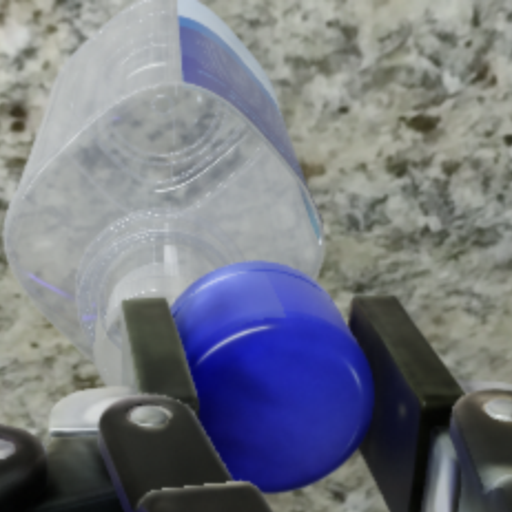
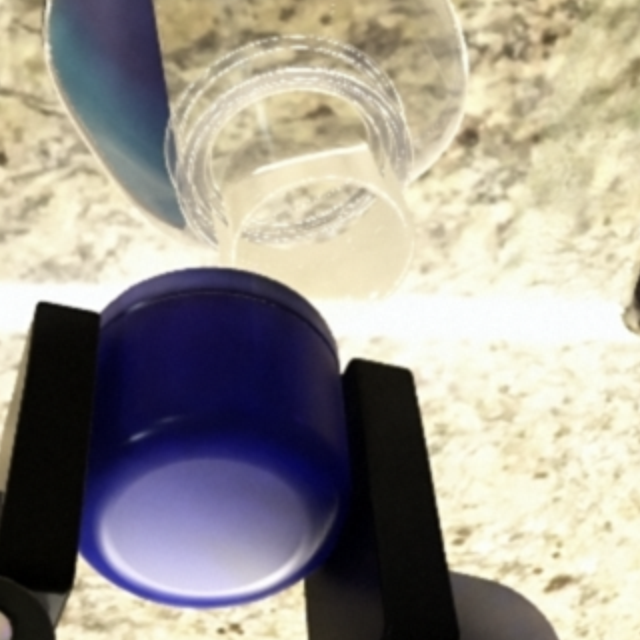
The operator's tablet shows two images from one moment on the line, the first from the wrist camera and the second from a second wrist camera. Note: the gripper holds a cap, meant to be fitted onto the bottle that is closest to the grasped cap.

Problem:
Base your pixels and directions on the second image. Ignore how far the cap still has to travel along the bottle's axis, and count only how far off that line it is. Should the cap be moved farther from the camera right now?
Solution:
No
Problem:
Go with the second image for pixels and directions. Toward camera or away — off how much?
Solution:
2 mm away from the camera.
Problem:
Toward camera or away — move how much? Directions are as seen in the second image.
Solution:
2 mm toward the camera.
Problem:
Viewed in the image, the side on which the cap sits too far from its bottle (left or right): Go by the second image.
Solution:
Left
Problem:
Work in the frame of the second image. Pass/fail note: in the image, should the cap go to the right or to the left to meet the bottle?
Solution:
To the right
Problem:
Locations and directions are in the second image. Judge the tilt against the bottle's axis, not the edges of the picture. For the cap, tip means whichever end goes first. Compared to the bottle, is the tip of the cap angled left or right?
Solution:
Right.
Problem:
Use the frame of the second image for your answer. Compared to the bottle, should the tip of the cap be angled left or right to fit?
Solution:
Left.
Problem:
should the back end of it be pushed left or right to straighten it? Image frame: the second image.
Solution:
right
